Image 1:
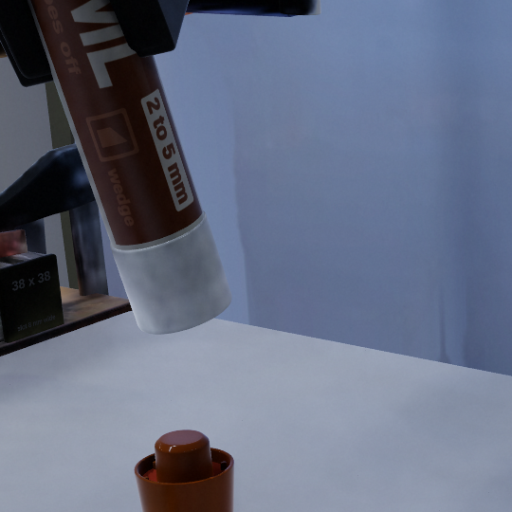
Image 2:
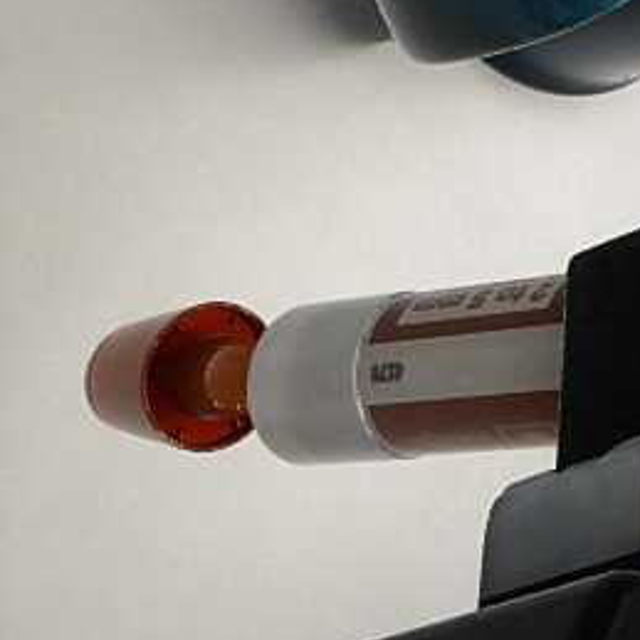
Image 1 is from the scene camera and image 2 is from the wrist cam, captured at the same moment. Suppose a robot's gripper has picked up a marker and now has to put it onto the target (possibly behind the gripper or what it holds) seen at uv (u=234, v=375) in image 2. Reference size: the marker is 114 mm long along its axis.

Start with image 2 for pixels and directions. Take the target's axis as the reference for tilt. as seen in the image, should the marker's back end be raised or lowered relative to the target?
it should be lowered.

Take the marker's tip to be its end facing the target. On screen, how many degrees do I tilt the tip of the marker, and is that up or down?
4°, up

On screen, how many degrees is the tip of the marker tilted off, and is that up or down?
4°, down

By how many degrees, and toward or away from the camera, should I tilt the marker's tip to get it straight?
13 degrees, away from the camera.

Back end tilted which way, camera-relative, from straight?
Away from the camera.

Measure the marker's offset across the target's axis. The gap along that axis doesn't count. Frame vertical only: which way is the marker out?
Toward the bottom

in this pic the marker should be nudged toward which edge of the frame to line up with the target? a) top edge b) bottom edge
a

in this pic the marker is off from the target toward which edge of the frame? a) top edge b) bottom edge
b

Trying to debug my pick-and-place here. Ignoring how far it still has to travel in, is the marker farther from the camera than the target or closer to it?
Closer

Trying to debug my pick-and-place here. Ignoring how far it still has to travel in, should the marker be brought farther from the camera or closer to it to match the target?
Farther
